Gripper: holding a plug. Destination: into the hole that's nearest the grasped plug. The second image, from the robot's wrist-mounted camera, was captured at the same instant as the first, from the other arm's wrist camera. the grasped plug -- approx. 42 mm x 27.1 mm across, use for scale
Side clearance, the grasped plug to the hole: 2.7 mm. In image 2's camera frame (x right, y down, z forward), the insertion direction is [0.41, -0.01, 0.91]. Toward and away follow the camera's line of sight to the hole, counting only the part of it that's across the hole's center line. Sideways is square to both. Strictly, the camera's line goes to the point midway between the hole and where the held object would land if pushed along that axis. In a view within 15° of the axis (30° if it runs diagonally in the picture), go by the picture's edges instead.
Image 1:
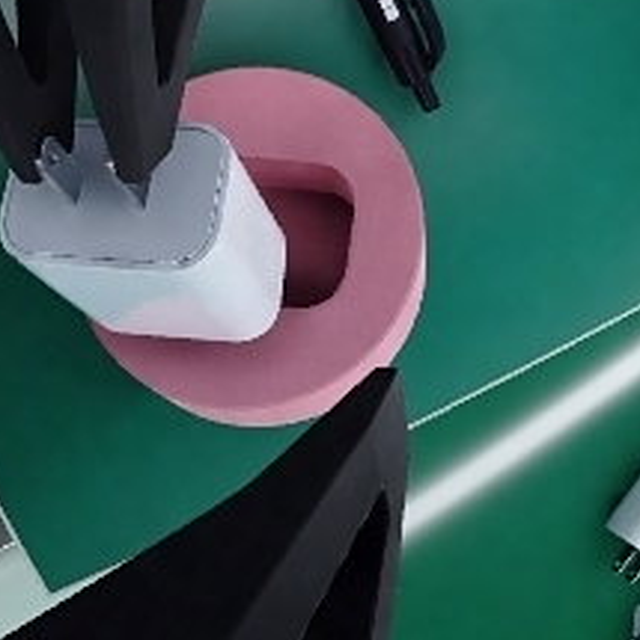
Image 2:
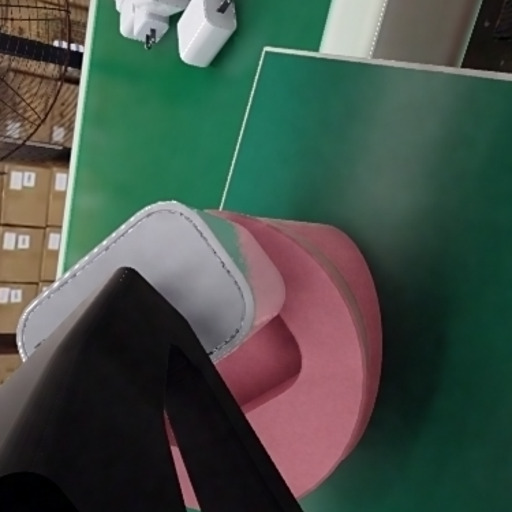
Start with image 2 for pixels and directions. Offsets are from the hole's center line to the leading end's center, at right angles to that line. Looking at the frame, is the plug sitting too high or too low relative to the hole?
Too high
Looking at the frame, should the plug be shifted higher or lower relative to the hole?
Lower
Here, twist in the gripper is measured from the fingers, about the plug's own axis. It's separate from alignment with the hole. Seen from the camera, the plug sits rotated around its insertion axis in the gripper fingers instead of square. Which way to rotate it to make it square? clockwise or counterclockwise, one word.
clockwise
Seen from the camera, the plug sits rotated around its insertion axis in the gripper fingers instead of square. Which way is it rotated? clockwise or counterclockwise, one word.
counterclockwise
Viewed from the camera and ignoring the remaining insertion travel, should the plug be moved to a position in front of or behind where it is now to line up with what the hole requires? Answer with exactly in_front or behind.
behind
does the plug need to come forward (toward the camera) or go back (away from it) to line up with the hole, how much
back, 7.0 mm
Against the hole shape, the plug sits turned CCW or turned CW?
CCW
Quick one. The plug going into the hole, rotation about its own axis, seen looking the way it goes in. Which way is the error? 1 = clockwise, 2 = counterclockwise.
2
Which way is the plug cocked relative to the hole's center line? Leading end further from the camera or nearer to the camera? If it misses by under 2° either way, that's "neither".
Further
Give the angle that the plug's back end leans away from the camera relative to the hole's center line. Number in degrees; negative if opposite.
-4
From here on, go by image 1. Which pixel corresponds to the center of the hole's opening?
[241, 227]
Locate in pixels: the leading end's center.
[187, 274]
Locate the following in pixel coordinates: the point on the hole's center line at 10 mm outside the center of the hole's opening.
[231, 209]
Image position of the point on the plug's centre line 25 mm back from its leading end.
[145, 229]
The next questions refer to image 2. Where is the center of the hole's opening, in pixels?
[201, 361]
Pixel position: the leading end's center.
[197, 302]
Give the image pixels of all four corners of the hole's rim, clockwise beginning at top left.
[105, 352], [240, 256], [319, 372], [166, 459]
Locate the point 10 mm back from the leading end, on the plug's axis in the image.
[184, 306]
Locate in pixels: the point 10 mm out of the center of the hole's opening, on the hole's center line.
[187, 371]
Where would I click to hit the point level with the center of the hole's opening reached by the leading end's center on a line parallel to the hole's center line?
[201, 301]
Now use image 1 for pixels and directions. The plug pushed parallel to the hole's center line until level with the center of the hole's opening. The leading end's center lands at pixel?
[191, 279]
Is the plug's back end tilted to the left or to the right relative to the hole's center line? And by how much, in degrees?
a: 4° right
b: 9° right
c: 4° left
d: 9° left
c
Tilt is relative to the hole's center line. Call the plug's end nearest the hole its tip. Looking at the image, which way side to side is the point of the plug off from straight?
Right
